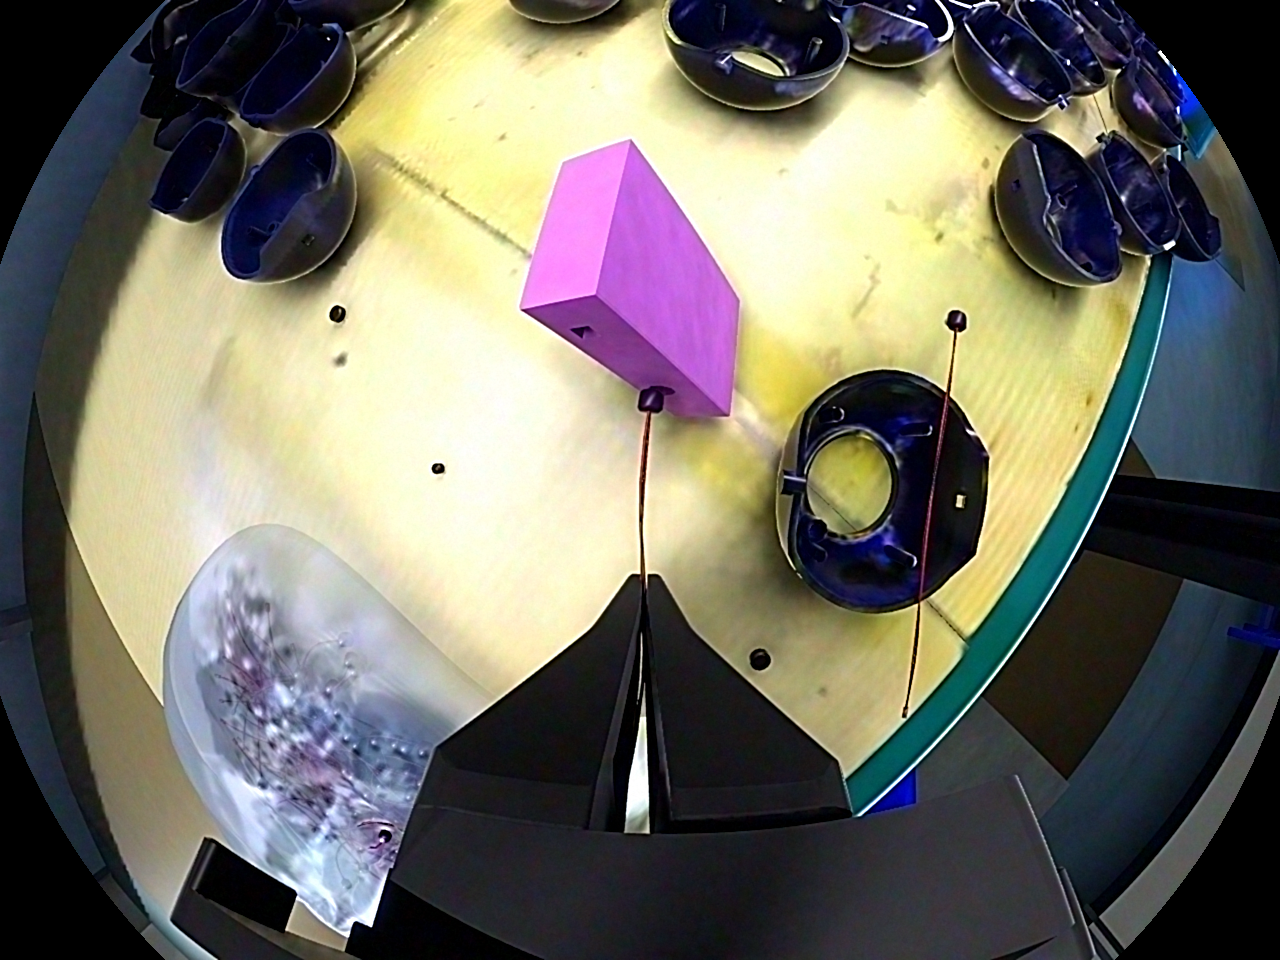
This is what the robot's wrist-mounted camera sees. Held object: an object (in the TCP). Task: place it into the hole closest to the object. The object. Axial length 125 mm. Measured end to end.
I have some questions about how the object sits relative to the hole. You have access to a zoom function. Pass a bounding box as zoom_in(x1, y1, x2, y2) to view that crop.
zoom_in(570, 330, 730, 490)
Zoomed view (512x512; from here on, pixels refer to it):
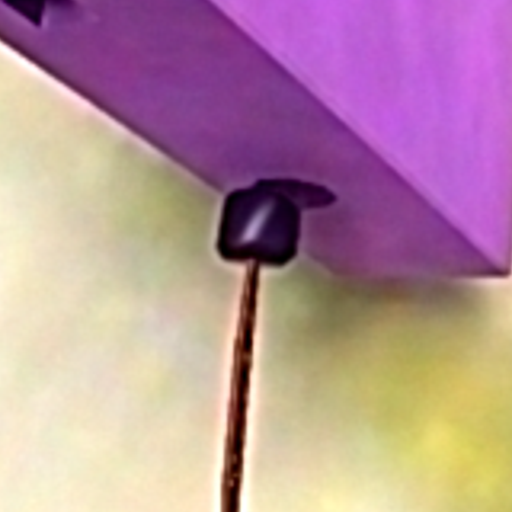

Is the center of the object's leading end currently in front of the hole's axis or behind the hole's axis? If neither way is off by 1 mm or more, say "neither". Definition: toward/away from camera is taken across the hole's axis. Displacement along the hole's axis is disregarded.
in front

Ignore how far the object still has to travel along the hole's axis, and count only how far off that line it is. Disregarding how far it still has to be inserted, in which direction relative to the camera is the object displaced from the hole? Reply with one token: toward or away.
toward

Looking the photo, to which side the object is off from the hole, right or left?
Left

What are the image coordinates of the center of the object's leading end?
(259, 197)

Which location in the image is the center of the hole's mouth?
(296, 195)

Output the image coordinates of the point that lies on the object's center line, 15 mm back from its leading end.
(244, 389)

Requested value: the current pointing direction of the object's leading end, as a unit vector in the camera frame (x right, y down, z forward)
[0.08, -0.99, 0.13]

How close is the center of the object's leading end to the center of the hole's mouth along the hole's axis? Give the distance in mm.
2 mm

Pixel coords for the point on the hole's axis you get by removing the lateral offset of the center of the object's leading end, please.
(293, 215)

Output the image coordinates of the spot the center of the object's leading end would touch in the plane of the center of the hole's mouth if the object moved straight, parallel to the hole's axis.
(262, 176)

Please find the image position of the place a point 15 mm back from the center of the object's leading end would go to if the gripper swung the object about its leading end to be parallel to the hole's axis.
(232, 388)
